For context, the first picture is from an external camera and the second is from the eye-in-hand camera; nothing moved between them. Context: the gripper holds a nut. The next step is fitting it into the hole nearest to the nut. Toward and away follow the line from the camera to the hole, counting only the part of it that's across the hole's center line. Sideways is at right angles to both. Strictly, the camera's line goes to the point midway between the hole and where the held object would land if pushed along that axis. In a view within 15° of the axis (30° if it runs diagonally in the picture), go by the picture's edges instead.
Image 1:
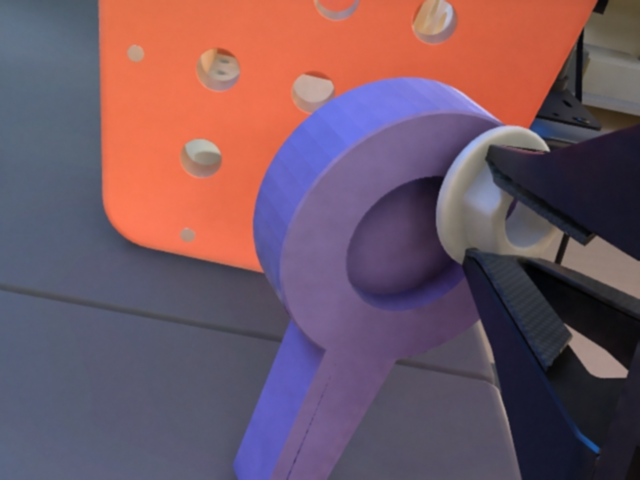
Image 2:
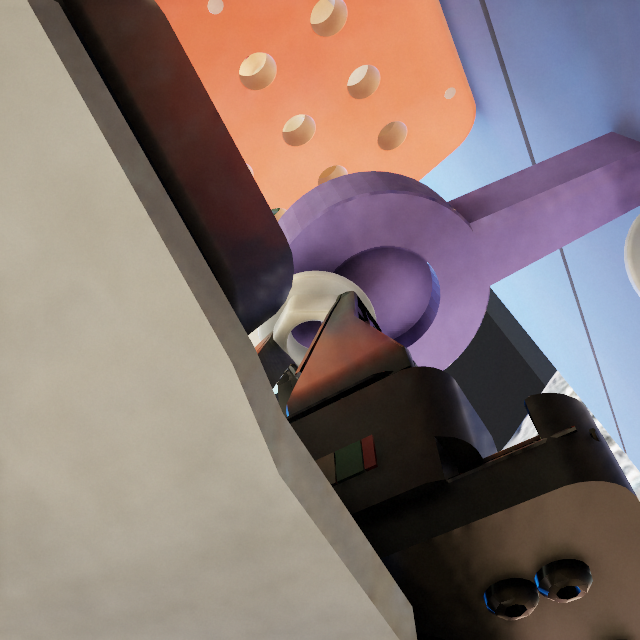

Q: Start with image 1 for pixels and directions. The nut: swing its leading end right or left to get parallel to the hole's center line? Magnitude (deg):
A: 12 degrees right
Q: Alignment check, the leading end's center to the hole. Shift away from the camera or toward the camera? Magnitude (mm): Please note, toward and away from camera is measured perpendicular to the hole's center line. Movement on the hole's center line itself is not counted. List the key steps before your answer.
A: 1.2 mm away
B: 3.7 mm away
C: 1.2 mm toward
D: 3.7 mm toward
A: Image 1: leading end at (492, 196), hole at (418, 246)
Image 2: leading end at (317, 324), hole at (380, 304)
Let g be the gap along the axis, d the offset away from image 1's camera, and s the offset to the right in image 1
s ≈ 19.9 mm
In image 1 it looks 2.7 mm out along the axis: 0.68 g + 0.73 d - 0.05 s = 2.7
In image 2 it looks -3.6 mm out along the axis: 0.52 g - 0.76 d - 0.4 s = -3.6
Solving: g = 6.7 mm, d = -1.2 mm
Answer: A
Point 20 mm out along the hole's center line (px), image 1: (459, 293)
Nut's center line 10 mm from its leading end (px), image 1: (524, 211)
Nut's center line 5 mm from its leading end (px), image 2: (316, 332)
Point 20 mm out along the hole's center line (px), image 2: (399, 338)
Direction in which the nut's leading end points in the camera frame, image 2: [0.05, -0.45, 0.89]
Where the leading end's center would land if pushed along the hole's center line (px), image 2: (313, 313)
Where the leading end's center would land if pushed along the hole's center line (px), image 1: (477, 183)
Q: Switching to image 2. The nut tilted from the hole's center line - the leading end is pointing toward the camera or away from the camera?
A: Away
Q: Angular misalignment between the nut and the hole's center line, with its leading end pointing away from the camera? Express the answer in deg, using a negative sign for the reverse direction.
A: 6
